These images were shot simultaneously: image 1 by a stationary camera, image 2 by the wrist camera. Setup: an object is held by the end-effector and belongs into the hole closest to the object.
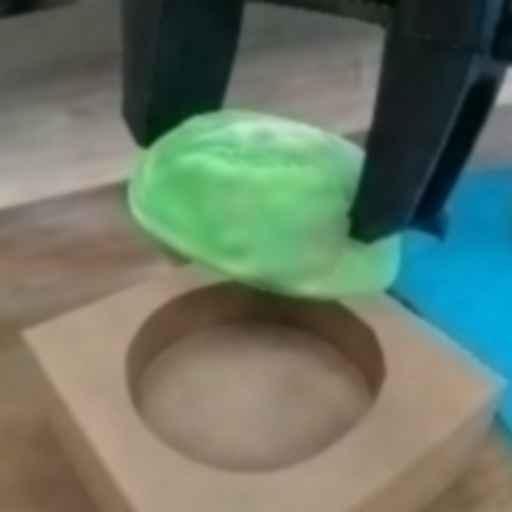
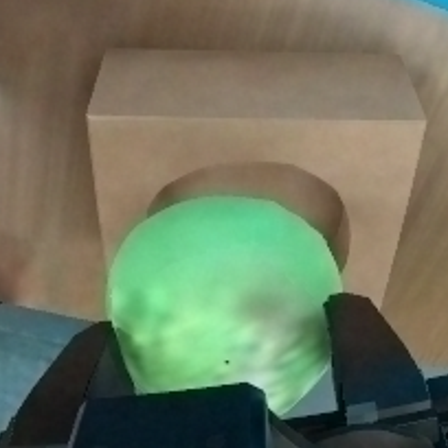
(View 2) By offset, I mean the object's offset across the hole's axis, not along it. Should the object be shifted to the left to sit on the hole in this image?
No
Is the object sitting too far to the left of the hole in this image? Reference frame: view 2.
Yes
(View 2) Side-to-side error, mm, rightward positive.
-6.1 mm
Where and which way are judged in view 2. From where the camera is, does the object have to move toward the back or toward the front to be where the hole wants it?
back
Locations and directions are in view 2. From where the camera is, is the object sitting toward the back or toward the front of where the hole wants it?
front
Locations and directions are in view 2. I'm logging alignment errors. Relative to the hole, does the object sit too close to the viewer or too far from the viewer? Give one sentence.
It sits too close to the viewer.
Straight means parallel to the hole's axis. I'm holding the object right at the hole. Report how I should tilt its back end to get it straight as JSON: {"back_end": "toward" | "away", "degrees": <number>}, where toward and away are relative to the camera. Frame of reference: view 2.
{"back_end": "away", "degrees": 23}
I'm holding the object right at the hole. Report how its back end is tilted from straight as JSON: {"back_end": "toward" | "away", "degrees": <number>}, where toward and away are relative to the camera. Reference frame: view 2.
{"back_end": "toward", "degrees": 23}
